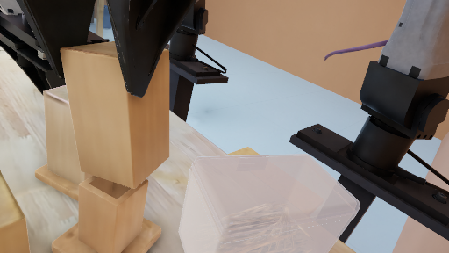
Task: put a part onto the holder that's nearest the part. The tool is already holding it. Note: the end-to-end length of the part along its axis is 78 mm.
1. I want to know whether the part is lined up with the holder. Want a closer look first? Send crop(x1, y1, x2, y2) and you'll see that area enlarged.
crop(50, 30, 240, 220)
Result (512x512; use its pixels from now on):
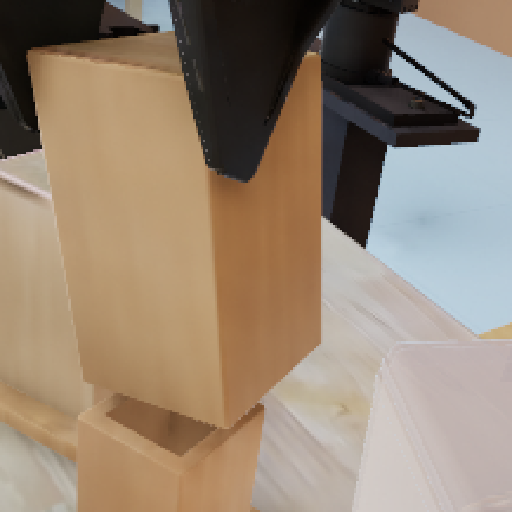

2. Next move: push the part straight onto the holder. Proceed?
No. Swing the part's top 9° right and 4° to the near side, pivoting on its lower end. Twist it 3° clockwise, as seen from its top. Move the part 6.8 mm left and 11.7 mm to the near side. Then slide it straight on.

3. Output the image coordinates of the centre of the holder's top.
[176, 410]

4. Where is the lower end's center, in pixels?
[210, 360]

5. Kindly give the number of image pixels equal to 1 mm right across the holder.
4.4

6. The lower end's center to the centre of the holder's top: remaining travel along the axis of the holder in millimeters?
7.0 mm

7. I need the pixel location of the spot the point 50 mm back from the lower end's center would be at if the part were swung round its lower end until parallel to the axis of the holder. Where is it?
[229, 183]

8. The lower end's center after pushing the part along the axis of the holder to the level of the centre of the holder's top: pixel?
[208, 381]
